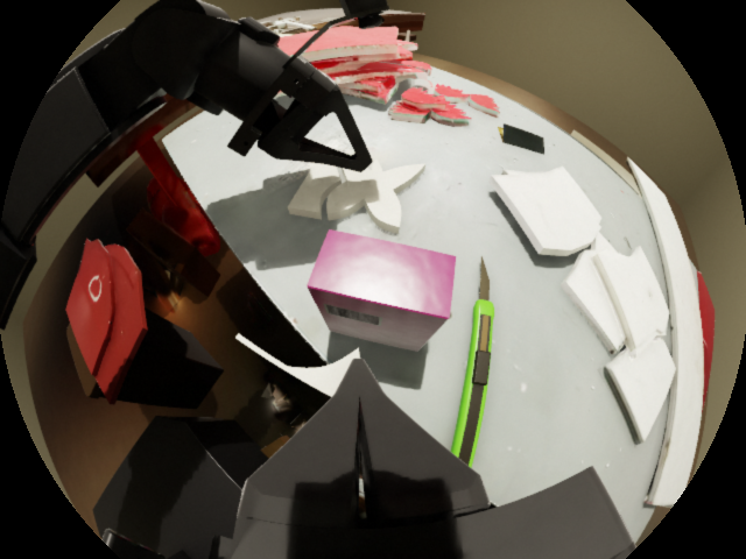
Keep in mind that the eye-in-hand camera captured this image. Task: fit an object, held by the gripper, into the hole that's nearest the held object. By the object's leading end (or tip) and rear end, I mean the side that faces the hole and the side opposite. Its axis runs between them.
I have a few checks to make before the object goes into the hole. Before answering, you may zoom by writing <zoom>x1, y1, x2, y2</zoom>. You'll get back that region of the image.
<zoom>340, 260, 470, 390</zoom>
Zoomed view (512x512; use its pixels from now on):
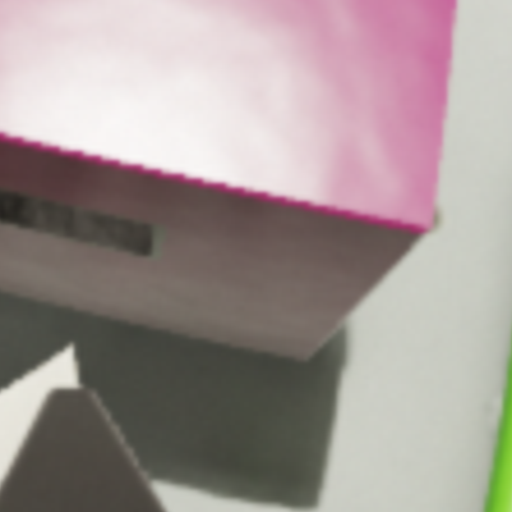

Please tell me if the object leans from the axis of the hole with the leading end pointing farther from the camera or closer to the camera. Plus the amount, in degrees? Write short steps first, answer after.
If it were straight, the object would be seen about 80° from end-on
It's seen about 78° from end-on
Its rear end leans 80 - 78 = 2° closer to the camera, so its leading end points farther from the camera
Answer: 2 degrees farther

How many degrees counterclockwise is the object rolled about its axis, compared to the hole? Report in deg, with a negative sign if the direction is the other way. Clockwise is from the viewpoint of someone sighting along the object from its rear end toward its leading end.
-2

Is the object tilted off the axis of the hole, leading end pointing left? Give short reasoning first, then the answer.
Leading end at (73, 354)
10 mm back along its center line: (35, 425)
If it were straight, that would be at (52, 432)
The difference has a component of 18.5 px left
At about 8.47 px/mm, that's 18.5 / 8.47 = 2.2 mm
Its rear end leans asin(2.2 / 10) = 13° that way, so its leading end points right
Answer: No
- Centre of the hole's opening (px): (49, 218)
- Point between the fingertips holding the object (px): (71, 428)
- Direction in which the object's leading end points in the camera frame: [0.43, -0.77, 0.46]
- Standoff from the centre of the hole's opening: 15.4 mm
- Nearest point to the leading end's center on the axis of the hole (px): (16, 335)
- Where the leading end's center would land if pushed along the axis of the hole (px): (103, 238)
